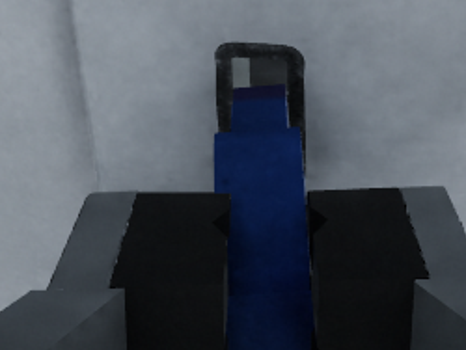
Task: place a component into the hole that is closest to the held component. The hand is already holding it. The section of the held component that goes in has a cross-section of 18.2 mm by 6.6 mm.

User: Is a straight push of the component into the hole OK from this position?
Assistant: Not yet. Tilt the component's tail end 10° left, pivoting on its leading end. Turn it 3° clockwise, as seen from its tail end. Shift the component 1.4 mm left and 0.5 mm to the far side. Then slide it straight in.
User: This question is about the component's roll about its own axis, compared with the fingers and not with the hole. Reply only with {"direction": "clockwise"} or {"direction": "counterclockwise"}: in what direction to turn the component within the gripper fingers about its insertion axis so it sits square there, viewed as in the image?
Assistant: {"direction": "clockwise"}
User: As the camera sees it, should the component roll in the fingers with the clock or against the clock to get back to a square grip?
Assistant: with the clock
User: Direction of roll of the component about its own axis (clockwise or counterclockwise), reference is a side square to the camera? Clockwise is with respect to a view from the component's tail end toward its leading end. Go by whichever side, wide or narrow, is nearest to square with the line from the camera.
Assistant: Counterclockwise
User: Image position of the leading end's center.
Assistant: (266, 142)
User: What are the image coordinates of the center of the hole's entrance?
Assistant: (260, 119)
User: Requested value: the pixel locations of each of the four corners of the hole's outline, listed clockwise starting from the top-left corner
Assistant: (229, 57), (287, 60), (290, 177), (237, 174)
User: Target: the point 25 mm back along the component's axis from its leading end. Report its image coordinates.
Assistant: (267, 313)
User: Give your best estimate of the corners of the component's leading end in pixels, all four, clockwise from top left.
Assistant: (232, 88), (285, 83), (296, 191), (248, 196)
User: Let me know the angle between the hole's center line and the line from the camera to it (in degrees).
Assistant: 39°
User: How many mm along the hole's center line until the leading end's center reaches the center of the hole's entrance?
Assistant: 4.8 mm
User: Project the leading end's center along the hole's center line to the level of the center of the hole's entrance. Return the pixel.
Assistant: (272, 119)
